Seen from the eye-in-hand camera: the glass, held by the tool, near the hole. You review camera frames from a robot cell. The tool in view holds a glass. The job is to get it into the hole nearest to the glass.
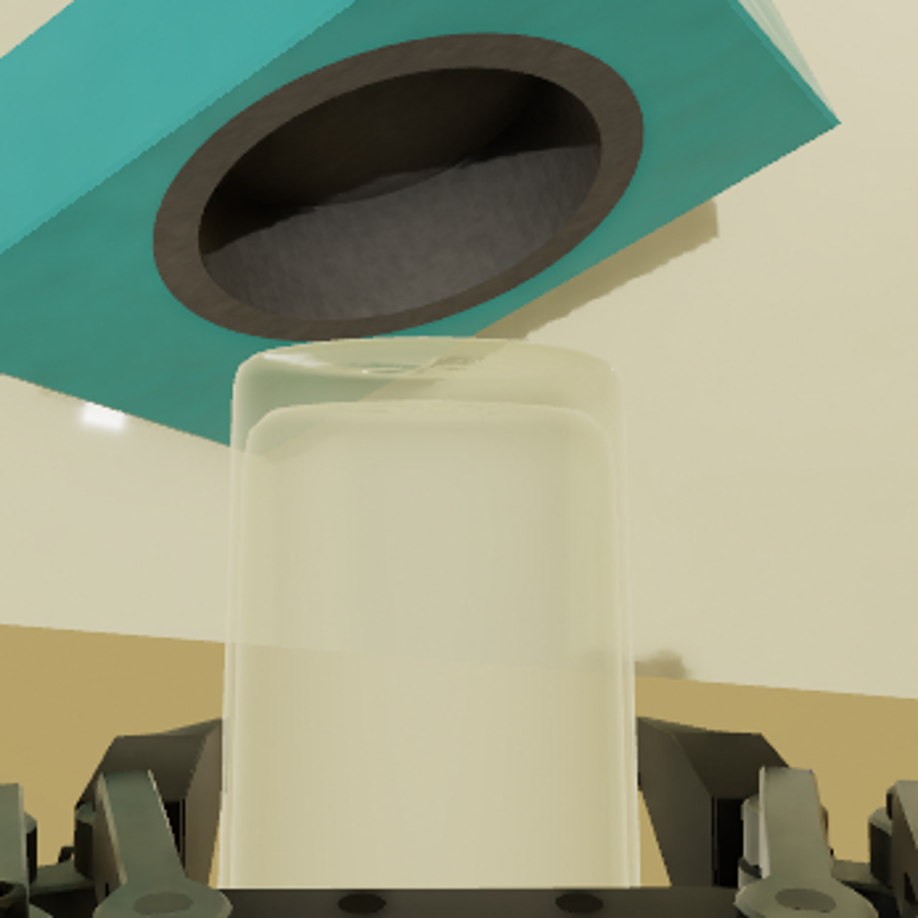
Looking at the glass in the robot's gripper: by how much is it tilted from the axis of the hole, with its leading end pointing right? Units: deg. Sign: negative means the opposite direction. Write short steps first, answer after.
Leading end at (427, 359)
50 mm back along its center line: (427, 684)
If it were straight, that would be at (523, 661)
The difference has a component of 102.6 px left
At about 6.75 px/mm, that's 102.6 / 6.75 = 15.2 mm
Its back end leans asin(15.2 / 50) = 18° that way, so its leading end points right
Final answer: 18

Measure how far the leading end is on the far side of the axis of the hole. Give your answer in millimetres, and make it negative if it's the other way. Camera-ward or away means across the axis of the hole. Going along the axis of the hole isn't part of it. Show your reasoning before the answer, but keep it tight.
Leading end at (427, 359), hole at (403, 207)
Gap along the axis ≈ 13.4 mm
Pushed straight in, it lands at (405, 290)
Its miss has a component of 79.7 px to the far side
Scale that way ≈ 3.23 px/mm
Offset = 79.7 / 3.23 = 24.7 mm
Final answer: 24.7

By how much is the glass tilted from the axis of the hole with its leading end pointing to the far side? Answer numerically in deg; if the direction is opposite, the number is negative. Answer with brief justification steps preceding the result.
If it were straight, the glass would be seen about 64° from end-on
It's seen about 83° from end-on
Its back end leans 83 - 64 = 19° to the far side, so its leading end points to the near side
Final answer: -19
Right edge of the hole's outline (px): (601, 143)
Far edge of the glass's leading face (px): (452, 379)
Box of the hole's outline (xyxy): [197, 67, 601, 320]
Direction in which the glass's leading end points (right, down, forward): [0.01, -0.98, 0.22]
